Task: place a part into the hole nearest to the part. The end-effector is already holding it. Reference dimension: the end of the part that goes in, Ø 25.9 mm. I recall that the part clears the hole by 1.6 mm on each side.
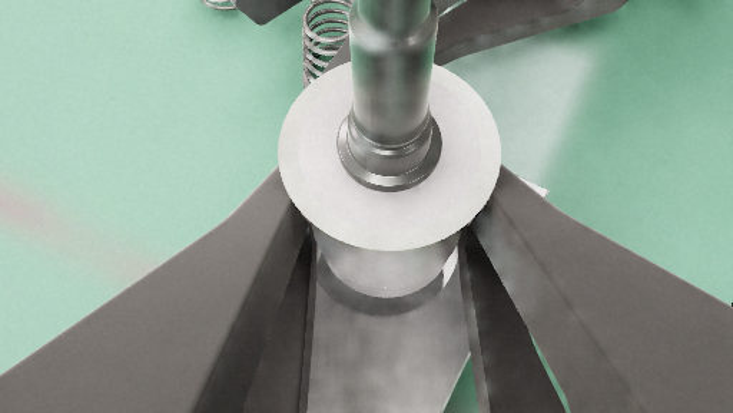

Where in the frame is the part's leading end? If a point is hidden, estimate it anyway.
(386, 234)
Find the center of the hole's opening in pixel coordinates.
(382, 239)
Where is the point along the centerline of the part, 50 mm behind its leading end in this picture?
(391, 67)
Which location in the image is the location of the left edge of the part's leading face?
(320, 230)
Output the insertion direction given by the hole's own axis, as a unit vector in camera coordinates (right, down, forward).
[0.01, 0.34, 0.94]
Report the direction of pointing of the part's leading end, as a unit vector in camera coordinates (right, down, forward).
[0.02, 0.41, 0.91]
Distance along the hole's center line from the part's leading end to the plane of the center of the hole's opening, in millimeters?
3 mm
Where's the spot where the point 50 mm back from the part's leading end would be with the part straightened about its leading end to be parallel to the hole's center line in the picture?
(396, 96)
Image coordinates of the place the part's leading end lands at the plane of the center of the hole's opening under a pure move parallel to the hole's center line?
(385, 239)
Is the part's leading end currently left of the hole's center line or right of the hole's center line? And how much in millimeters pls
right, 1 mm
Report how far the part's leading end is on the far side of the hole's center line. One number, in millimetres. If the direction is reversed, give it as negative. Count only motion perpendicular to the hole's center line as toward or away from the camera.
0
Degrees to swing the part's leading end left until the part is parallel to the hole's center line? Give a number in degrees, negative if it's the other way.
1
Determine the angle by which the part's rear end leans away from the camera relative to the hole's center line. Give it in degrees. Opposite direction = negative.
4
